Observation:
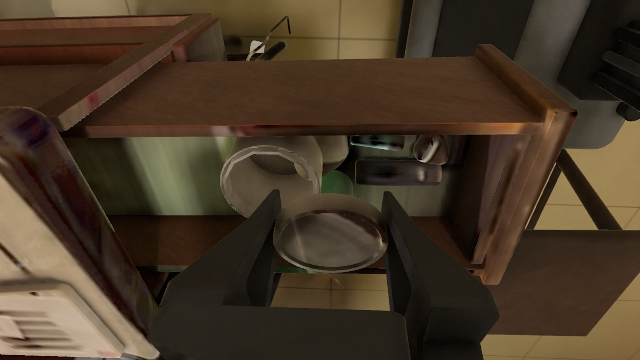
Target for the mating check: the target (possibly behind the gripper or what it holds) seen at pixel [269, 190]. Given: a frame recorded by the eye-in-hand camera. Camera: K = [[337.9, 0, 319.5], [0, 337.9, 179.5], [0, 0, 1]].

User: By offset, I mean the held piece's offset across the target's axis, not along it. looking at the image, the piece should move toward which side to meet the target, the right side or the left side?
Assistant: the left side
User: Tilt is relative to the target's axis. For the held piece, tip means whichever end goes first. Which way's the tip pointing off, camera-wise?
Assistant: Toward the camera.
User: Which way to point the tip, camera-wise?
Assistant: Away from the camera.
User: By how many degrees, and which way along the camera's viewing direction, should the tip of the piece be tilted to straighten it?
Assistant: 9.9° away from the camera
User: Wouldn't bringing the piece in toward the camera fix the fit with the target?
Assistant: Yes
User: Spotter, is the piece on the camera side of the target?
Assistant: No
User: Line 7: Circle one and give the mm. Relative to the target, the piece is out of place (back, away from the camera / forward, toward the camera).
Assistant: Back, away from the camera, 7.5 mm
